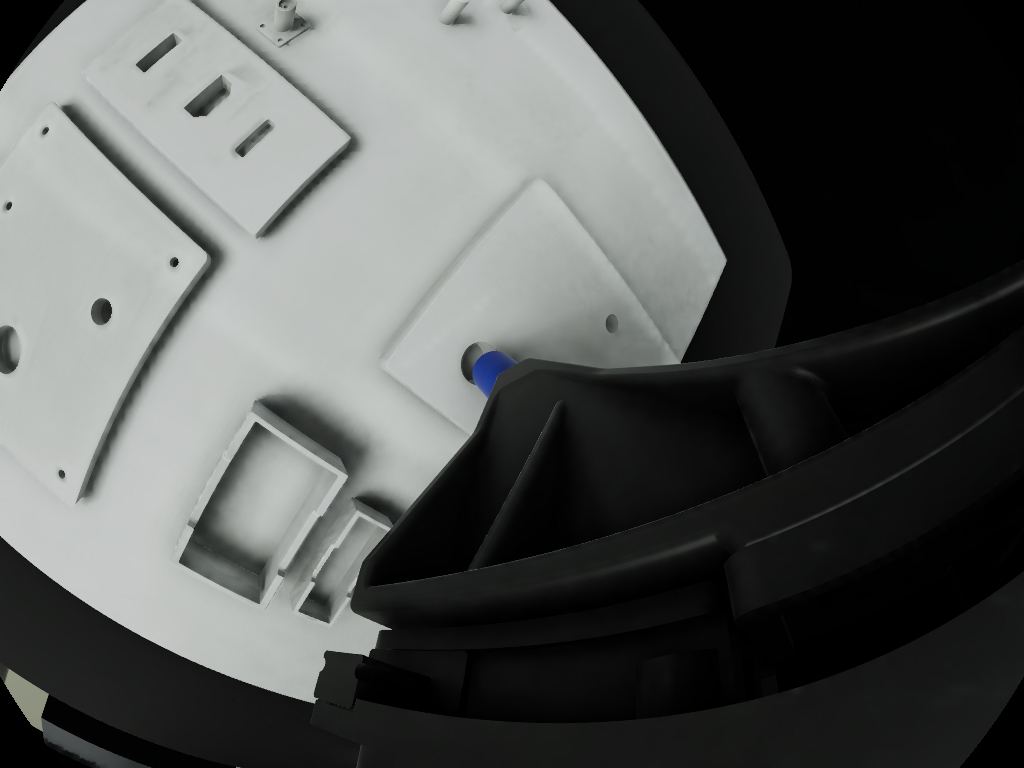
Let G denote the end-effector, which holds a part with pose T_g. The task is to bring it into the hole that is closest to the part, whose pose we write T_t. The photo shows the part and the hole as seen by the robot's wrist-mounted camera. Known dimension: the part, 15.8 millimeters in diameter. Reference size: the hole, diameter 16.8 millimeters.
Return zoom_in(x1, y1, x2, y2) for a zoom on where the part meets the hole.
zoom_in(430, 320, 530, 420)
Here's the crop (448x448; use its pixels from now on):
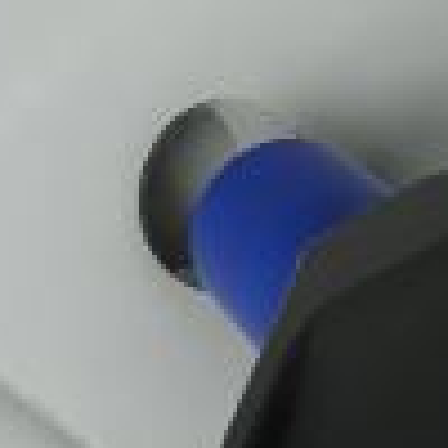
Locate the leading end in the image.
(282,231)
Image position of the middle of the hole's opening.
(229,195)
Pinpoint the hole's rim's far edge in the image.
(312,212)
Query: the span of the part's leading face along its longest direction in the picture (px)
195 px
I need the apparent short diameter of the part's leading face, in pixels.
175 px
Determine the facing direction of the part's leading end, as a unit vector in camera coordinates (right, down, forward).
[-0.35, -0.31, 0.88]
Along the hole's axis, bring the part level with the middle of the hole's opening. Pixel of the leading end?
(213,216)
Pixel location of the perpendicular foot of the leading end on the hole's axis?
(299,209)
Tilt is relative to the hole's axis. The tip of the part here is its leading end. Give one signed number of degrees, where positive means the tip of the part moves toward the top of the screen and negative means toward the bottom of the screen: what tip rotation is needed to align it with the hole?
-12.2
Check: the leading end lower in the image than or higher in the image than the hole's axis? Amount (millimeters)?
lower, 2.1 mm
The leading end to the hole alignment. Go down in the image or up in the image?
up
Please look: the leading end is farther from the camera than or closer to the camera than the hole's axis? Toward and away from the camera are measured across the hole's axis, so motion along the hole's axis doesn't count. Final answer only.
closer
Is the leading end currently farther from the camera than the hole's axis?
no
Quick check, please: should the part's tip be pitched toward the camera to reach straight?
Yes
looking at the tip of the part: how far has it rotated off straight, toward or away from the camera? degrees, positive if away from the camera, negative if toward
+8.3°
